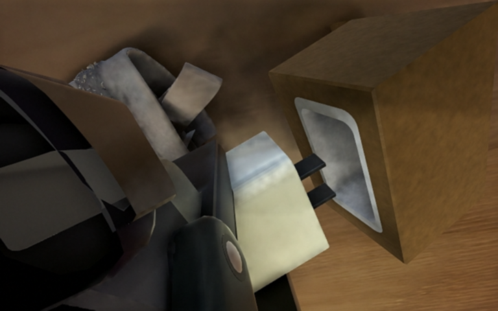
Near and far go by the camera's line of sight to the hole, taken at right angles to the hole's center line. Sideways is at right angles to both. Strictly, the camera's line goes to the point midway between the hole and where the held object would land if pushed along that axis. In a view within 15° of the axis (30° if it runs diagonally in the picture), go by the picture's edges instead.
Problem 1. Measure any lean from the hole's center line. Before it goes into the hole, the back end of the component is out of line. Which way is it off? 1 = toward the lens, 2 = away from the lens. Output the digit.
2
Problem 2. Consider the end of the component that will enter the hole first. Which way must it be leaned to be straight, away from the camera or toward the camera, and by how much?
Away from the camera, 6.4°
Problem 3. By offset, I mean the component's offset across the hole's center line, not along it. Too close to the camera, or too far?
Too close.
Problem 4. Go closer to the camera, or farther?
Farther.
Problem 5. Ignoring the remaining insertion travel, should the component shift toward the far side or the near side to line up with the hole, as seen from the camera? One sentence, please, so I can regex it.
It should shift toward the far side.
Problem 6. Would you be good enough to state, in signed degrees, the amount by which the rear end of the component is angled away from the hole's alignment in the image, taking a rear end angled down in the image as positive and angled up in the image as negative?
-5.7°
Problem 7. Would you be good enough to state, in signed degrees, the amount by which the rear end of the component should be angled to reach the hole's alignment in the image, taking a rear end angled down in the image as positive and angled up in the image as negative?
+5.7°
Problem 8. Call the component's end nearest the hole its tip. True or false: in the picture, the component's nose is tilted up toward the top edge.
False
